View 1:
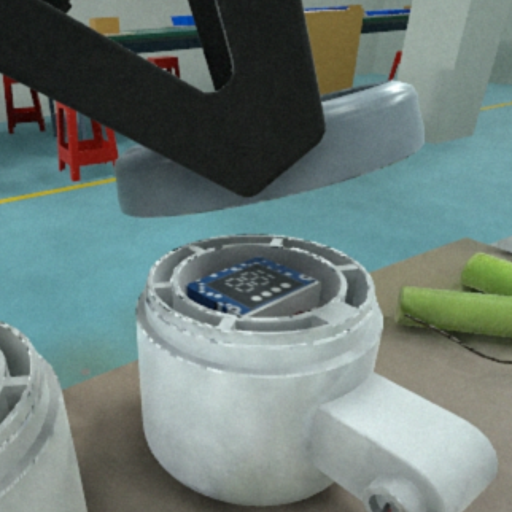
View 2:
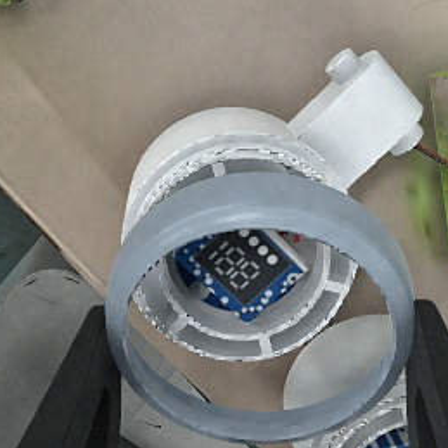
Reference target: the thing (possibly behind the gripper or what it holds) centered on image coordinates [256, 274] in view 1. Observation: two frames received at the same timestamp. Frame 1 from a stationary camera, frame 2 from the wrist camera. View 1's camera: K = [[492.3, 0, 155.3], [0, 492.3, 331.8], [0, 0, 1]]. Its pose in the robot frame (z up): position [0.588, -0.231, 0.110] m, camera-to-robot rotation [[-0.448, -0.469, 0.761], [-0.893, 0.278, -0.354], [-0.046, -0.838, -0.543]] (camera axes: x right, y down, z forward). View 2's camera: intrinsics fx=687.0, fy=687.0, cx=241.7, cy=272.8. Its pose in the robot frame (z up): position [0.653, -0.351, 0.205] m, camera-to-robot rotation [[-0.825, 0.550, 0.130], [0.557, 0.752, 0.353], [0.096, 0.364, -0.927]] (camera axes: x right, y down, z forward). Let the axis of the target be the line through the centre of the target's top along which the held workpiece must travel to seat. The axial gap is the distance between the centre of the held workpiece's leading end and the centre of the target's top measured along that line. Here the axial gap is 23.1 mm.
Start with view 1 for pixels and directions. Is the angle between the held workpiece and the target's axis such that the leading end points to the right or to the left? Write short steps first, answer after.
Leading end at (260, 175)
10 mm back along its center line: (252, 124)
If it were straight, that would be at (264, 123)
The difference has a component of 11.6 px to the left
At about 5.13 px/mm, that's 11.6 / 5.13 = 2.3 mm
Its back end leans asin(2.3 / 10) = 13° that way, so its leading end points to the right
Answer: right
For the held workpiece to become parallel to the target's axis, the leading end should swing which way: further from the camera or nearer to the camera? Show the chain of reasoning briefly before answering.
If it were straight, the held workpiece would be seen about 75° from end-on
It's seen about 82° from end-on
Its back end leans 82 - 75 = 7° further from the camera, so its leading end points nearer to the camera
Answer: further
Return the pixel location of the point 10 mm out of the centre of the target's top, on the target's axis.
(259, 234)
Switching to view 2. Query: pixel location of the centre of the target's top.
(245, 264)
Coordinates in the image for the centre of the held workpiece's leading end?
(259, 308)
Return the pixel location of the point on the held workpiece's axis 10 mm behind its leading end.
(258, 340)
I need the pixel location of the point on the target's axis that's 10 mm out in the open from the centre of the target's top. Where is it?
(250, 280)
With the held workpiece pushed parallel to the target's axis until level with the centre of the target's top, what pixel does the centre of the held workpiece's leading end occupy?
(247, 266)
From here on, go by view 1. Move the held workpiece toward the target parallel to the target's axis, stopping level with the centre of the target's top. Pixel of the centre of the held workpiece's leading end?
(253, 275)
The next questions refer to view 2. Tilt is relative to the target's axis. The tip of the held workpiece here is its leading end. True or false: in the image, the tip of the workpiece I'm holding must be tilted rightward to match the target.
False
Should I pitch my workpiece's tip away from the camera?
Yes.
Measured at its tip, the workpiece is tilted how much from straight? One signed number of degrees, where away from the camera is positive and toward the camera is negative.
-10°
